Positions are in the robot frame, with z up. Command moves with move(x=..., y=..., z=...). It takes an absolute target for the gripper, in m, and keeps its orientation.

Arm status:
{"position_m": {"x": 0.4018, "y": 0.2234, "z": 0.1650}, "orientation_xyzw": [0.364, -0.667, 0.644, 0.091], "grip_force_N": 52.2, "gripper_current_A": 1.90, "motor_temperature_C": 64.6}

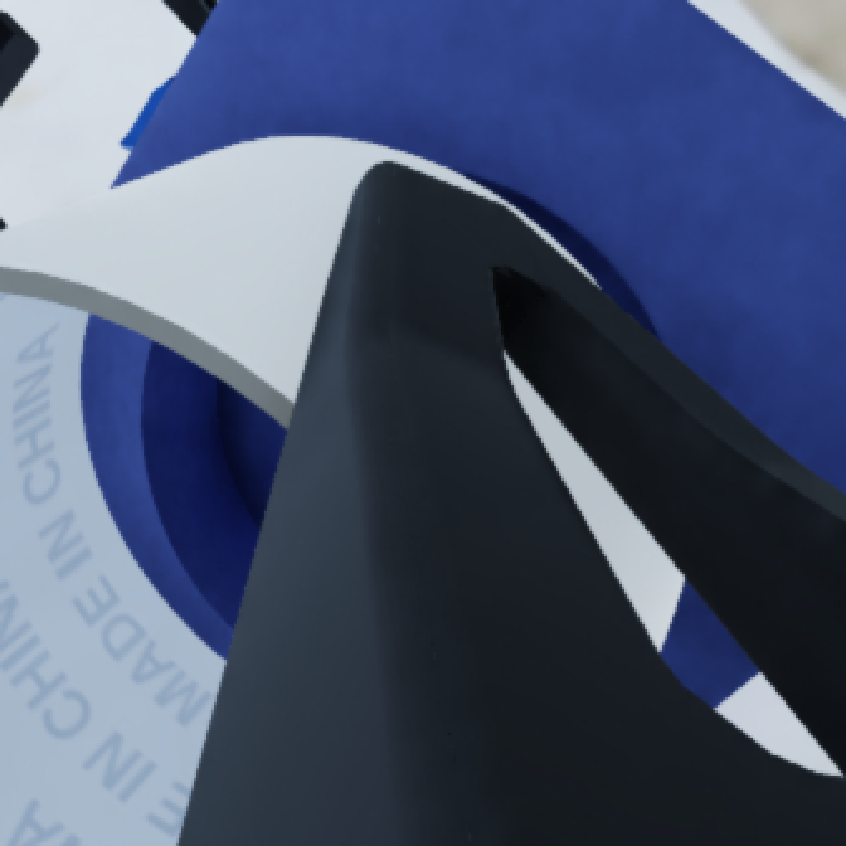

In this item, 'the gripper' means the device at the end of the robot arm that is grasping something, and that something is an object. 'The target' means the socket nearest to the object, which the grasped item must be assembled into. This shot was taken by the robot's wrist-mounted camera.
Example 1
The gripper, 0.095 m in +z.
move(x=0.4018, y=0.2234, z=0.2600)
